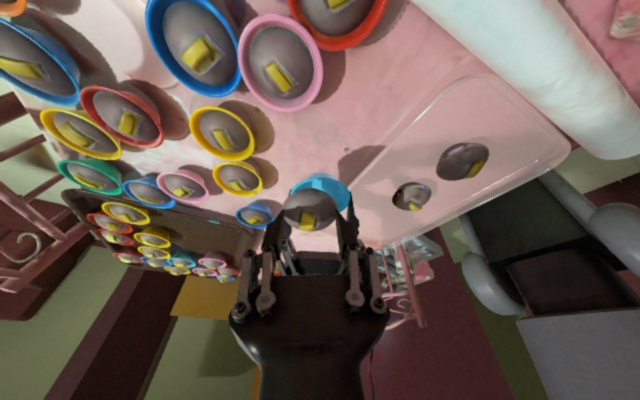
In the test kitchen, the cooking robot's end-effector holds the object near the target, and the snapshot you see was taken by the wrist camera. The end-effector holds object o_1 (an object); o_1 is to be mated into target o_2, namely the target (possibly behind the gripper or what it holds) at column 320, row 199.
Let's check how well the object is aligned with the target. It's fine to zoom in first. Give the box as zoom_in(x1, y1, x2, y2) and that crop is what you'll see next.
zoom_in(230, 120, 360, 250)
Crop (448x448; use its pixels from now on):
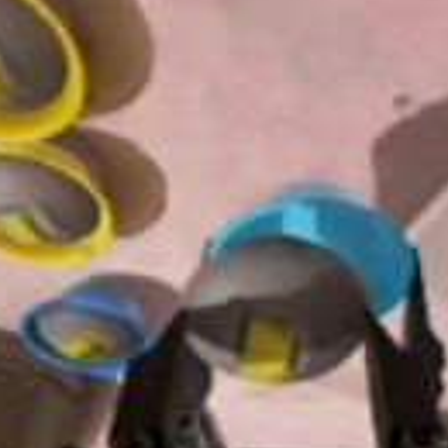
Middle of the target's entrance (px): (310, 275)
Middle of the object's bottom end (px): (277, 281)
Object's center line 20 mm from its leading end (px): (277, 320)
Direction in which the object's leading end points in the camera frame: [-0.04, -0.63, 0.78]
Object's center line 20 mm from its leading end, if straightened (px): (273, 329)
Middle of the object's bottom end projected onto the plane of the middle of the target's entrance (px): (278, 260)

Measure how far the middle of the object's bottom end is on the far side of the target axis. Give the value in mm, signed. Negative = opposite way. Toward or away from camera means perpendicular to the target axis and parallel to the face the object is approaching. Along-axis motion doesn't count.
-7.4

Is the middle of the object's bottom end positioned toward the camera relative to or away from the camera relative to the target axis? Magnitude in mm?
7.4 mm toward

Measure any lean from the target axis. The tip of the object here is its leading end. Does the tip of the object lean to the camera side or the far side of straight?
It leans to the far side, by 13°.

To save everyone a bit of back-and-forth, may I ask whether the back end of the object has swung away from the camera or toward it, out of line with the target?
Toward

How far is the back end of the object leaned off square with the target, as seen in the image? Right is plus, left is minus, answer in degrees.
3°

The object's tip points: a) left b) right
a
